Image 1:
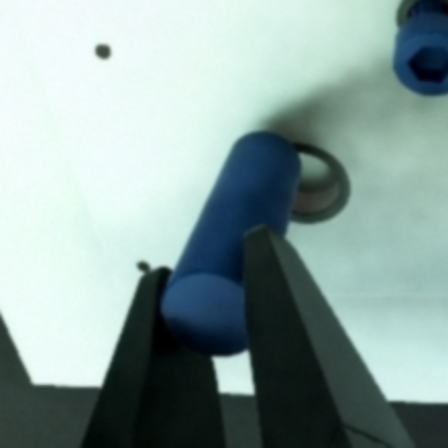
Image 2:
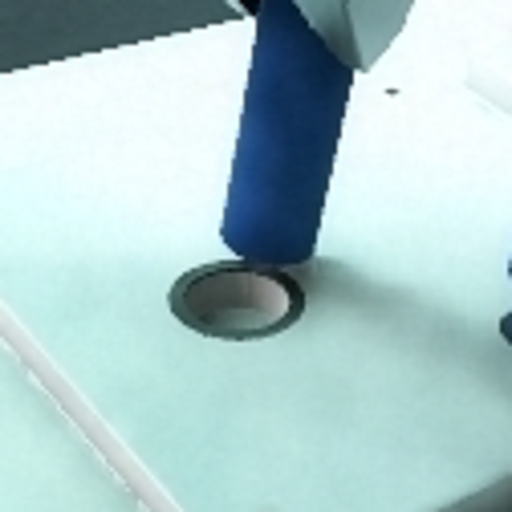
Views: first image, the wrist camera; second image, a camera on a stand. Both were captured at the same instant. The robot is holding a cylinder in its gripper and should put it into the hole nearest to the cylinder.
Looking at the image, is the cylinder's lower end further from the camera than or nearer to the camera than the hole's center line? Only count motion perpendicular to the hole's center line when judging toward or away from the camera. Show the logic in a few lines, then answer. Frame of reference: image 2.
Image 2: leading end at (267, 241), hole at (237, 298)
Image 1: leading end at (264, 163), hole at (300, 184)
Let g be the gap along the axis, d the offset away from image 2's camera, and s the offset to the right in image 2
s ≈ 4.6 mm
In image 2 it looks 9.5 mm out along the axis: 0.81 g + 0.59 d - 0.01 s = 9.5
In image 1 it looks -8.5 mm across the axis (right is positive): -0.97 d + 0.24 s = -8.5
Solving: g = 4.6 mm, d = 9.9 mm
So: further
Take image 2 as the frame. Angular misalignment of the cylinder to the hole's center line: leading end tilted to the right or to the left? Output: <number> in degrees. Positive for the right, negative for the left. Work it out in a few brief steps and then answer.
Leading end at (267, 241)
30 mm back along its center line: (300, 75)
If it were straight, that would be at (273, 75)
The difference has a component of 27.0 px to the right
At about 6.58 px/mm, that's 27.0 / 6.58 = 4.1 mm
Its tail end leans asin(4.1 / 30) = 8° that way, so its leading end points to the left
So: -8
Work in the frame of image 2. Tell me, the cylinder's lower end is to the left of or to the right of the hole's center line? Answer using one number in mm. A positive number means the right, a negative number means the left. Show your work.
Leading end at (267, 241), hole at (237, 298)
Gap along the axis ≈ 4.7 mm
Pushed straight in, it lands at (266, 265)
Its miss has a component of 27.9 px to the right
Scale that way ≈ 6.06 px/mm
Offset = 27.9 / 6.06 = 4.6 mm
So: 4.6
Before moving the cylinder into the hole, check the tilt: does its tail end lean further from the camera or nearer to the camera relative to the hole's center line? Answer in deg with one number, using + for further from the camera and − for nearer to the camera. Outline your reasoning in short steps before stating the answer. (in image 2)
If it were straight, the cylinder would be seen about 56° from end-on
It's seen about 59° from end-on
Its tail end leans 59 - 56 = 3° further from the camera, so its leading end points nearer to the camera
So: 3
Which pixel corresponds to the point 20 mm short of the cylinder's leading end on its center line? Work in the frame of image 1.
(247, 213)
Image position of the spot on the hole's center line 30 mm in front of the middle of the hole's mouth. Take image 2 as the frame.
(241, 134)
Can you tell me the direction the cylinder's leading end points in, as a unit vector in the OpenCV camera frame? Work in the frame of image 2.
[-0.22, 0.76, 0.61]
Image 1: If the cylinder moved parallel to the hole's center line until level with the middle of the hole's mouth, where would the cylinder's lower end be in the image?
(268, 151)
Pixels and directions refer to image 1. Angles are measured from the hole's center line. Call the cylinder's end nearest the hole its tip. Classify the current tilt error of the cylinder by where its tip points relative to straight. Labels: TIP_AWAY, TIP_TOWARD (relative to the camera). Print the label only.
TIP_AWAY
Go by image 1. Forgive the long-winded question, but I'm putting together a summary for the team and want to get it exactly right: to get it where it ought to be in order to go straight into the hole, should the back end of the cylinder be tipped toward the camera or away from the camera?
Away
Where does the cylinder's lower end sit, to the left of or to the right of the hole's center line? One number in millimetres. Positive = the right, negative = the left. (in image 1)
-8.8
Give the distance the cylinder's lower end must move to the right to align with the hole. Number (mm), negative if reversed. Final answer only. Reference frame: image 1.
8.8
